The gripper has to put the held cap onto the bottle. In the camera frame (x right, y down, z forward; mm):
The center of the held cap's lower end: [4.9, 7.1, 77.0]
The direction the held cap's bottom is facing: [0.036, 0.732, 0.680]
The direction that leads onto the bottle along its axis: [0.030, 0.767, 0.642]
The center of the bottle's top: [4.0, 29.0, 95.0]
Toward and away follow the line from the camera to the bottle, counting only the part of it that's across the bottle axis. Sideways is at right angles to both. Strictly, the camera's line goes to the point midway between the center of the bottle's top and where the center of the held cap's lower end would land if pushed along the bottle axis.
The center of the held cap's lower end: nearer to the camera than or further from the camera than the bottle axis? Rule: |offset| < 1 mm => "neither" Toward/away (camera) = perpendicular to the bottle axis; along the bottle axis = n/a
neither
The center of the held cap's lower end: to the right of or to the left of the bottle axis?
Right
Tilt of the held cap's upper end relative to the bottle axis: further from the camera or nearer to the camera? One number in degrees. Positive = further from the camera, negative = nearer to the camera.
-3
